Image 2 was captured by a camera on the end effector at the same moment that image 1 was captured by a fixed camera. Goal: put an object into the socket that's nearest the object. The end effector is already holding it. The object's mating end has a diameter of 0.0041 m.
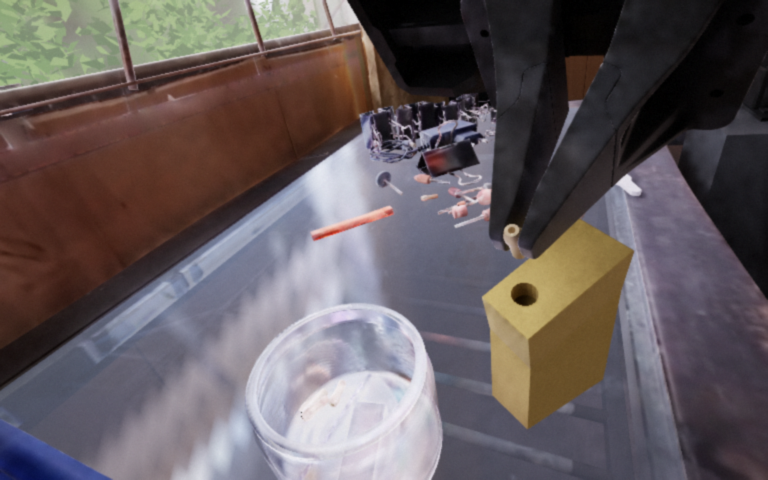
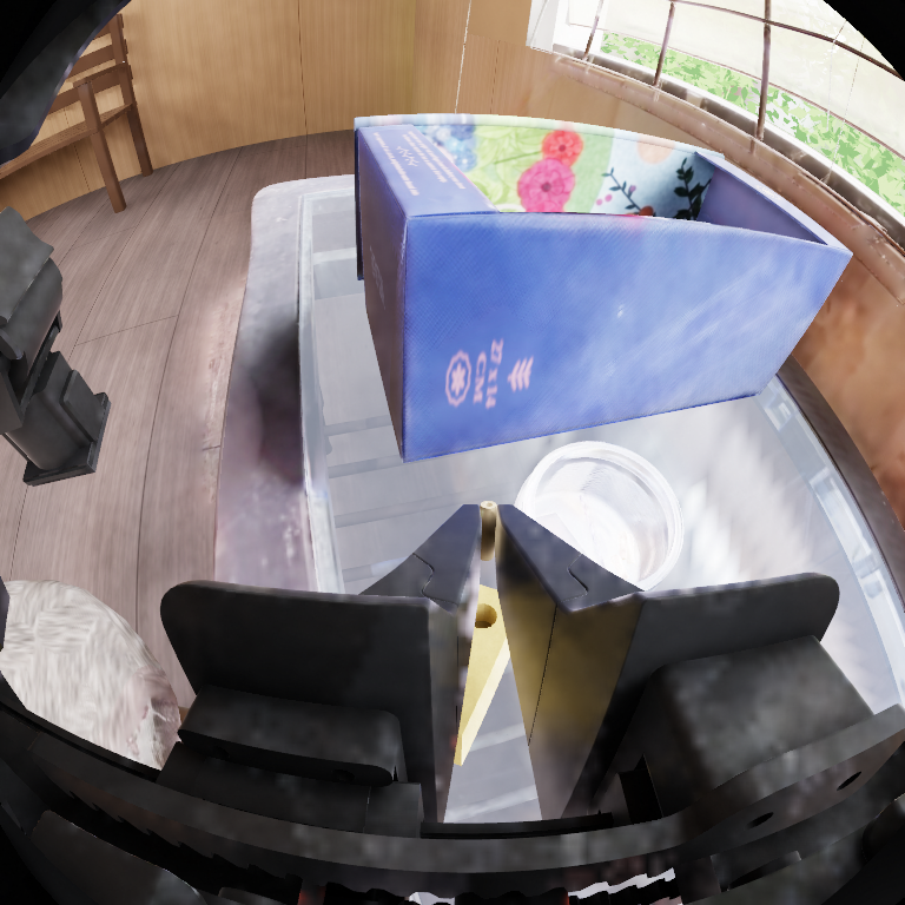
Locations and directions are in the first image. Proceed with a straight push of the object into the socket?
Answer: Not yet. Swing the object's rear end 6 degrees right and 10 degrees farther from the camera, pivoting on its leading end. Then guide it straight in.
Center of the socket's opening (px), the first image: [524, 294]
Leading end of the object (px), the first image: [519, 253]
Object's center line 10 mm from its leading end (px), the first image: [514, 239]
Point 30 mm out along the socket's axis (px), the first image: [520, 244]
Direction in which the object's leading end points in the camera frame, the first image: [0.43, 0.43, 0.79]
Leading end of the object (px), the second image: [486, 556]
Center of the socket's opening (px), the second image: [481, 615]
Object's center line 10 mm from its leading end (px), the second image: [487, 524]
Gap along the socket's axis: 26 mm
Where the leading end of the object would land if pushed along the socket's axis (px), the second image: [482, 614]
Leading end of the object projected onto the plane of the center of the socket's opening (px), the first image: [523, 295]
